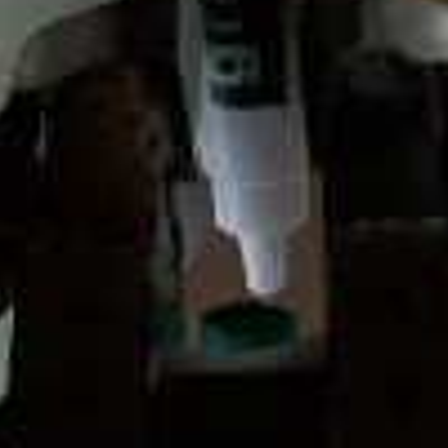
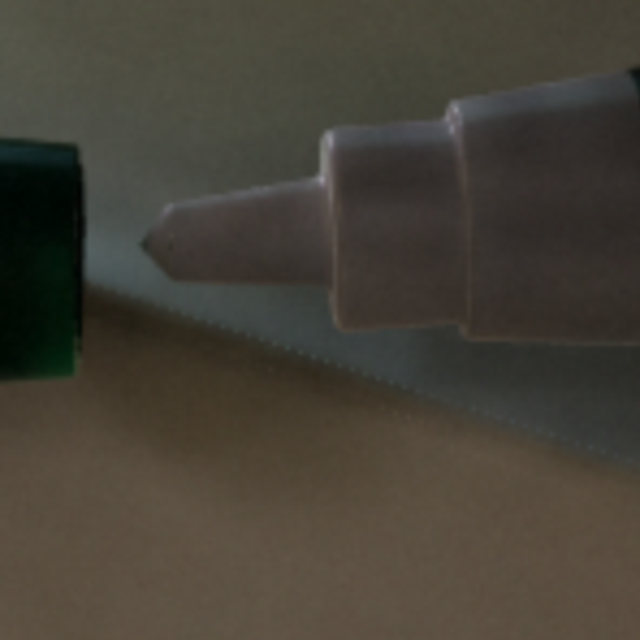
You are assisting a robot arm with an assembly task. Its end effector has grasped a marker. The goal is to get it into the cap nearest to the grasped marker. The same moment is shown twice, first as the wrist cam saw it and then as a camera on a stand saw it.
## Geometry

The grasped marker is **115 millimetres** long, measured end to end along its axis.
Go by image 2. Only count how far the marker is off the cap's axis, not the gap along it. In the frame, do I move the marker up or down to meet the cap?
down
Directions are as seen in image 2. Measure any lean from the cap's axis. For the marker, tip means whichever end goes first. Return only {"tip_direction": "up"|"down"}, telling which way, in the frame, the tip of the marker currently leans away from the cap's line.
{"tip_direction": "down"}
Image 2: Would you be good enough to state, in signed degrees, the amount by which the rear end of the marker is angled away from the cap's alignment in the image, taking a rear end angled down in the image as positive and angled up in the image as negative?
-5.1°
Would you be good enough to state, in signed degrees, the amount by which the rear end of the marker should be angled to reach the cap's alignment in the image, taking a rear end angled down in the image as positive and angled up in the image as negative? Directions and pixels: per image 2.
+5.1°
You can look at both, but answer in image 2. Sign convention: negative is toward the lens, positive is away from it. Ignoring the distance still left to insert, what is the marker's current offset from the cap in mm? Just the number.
-3
